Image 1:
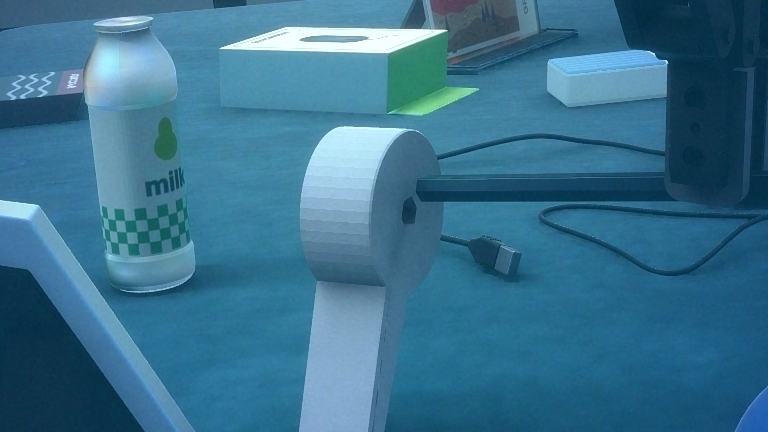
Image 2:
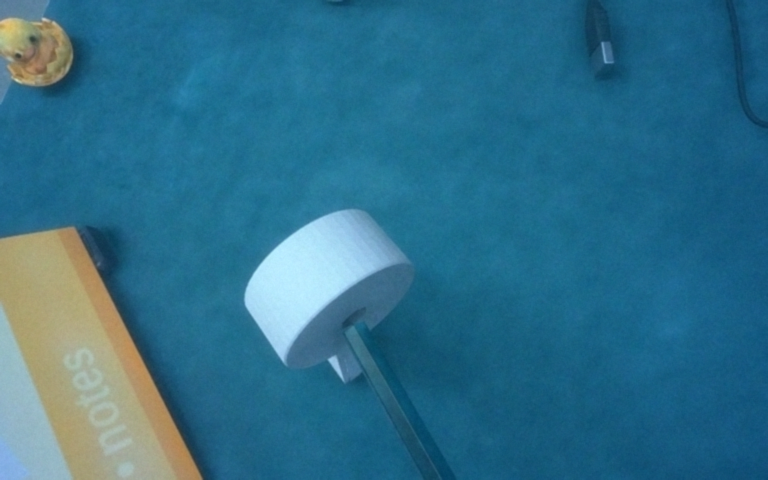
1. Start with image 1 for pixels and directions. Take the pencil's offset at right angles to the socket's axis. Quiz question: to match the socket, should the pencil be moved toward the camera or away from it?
Away from it
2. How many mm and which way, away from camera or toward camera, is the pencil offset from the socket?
2.5 mm toward the camera.
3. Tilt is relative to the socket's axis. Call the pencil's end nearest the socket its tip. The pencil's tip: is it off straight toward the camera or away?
Away, by 7°.
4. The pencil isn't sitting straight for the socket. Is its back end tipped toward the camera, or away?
Toward
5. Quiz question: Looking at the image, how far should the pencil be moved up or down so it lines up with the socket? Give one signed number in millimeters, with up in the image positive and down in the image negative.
-7.9 mm
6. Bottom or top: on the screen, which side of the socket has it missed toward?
top
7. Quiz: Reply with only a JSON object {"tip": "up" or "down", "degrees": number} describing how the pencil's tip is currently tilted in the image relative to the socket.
{"tip": "down", "degrees": 3}
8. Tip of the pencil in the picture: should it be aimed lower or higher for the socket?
higher
